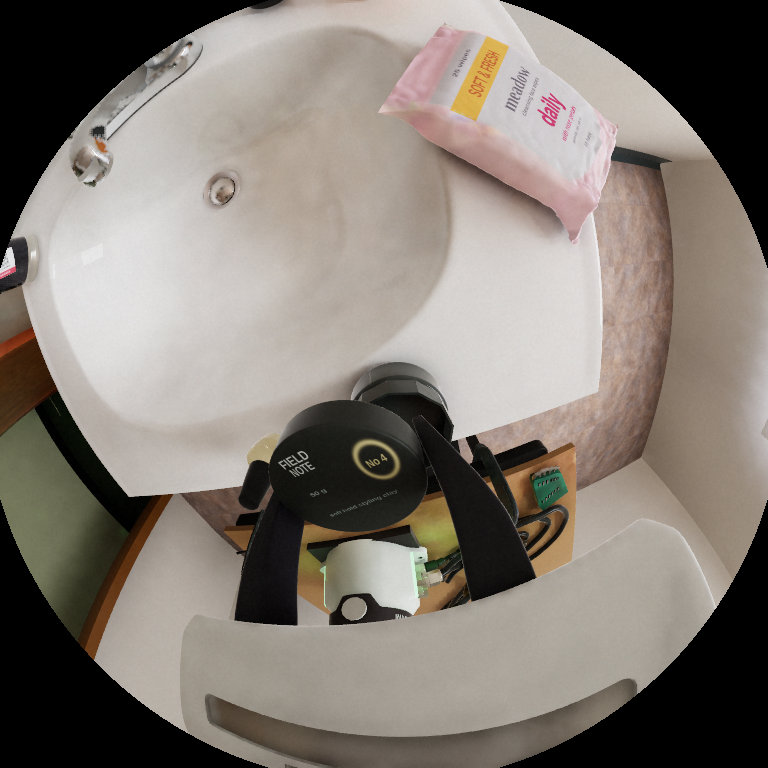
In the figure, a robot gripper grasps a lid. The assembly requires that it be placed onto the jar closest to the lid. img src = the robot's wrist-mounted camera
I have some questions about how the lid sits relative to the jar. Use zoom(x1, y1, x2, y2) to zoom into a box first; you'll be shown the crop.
zoom(210, 270, 520, 580)
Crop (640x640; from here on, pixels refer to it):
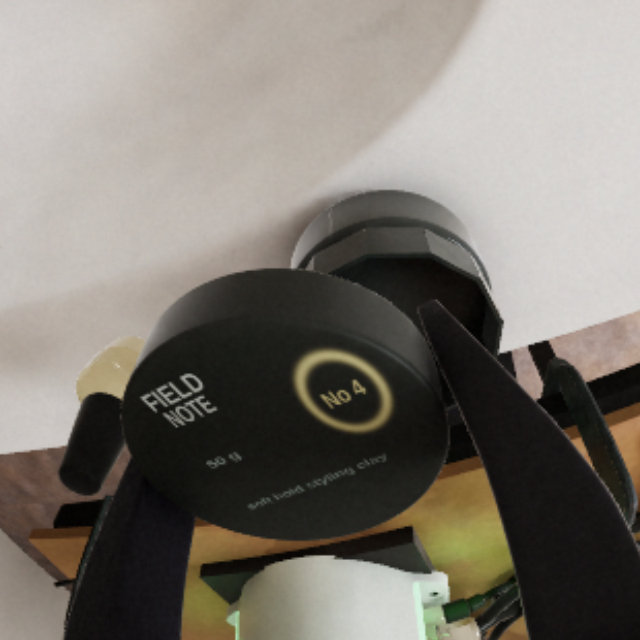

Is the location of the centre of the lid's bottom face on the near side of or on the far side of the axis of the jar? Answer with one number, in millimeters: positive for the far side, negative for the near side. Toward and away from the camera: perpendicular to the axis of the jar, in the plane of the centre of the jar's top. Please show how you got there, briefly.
Leading end at (288, 395), jar at (394, 349)
Gap along the axis ≈ 29.9 mm
Pushed straight on, it lands at (295, 324)
Its miss has a component of 26.3 px to the near side
Scale that way ≈ 2.75 px/mm
Offset = 26.3 / 2.75 = 9.6 mm
Final answer: -9.6
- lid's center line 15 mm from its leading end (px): (283, 439)
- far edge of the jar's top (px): (390, 426)
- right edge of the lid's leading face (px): (437, 392)
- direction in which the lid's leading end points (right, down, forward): [-0.03, -0.45, 0.89]
